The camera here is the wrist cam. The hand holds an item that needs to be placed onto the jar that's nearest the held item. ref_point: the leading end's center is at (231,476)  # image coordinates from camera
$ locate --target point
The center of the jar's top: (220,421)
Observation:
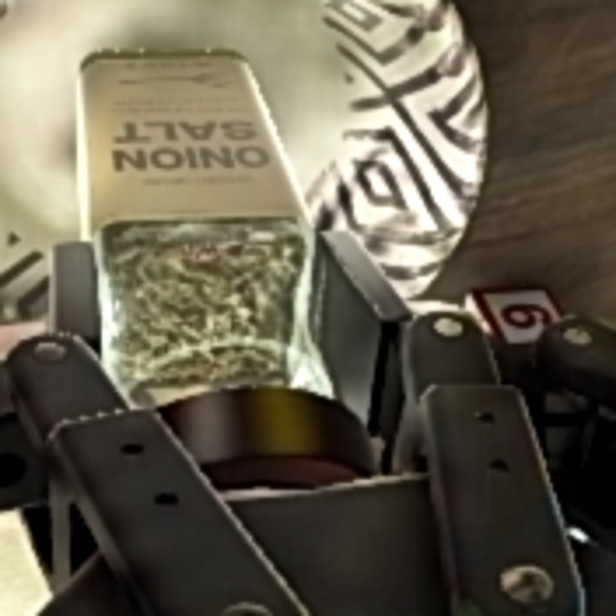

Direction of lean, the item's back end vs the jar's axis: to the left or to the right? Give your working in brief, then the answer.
Leading end at (231,476)
10 mm back along its center line: (239,530)
If it were straight, that would be at (240,527)
The difference has a component of 2.0 px to the left
At about 6.85 px/mm, that's 2.0 / 6.85 = 0.3 mm
Its back end leans asin(0.3 / 10) = 2° that way, so its leading end points to the right
Answer: left

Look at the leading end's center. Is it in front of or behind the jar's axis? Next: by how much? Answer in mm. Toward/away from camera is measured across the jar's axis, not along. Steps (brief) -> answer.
Leading end at (231,476), jar at (220,421)
Gap along the axis ≈ 14.3 mm
Pushed straight on, it lands at (219,409)
Its miss has a component of 12.3 px toward the viewer
Scale that way ≈ 3.98 px/mm
Offset = 12.3 / 3.98 = 3.1 mm
Answer: in front, 3.1 mm

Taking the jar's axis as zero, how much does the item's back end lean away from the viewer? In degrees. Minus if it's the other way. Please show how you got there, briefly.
If it were straight, the item would be seen about 52° from end-on
It's seen about 56° from end-on
Its back end leans 56 - 52 = 4° away from the viewer, so its leading end points toward the viewer
Answer: 4
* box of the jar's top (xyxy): [105, 338, 334, 491]
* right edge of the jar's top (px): (334,397)
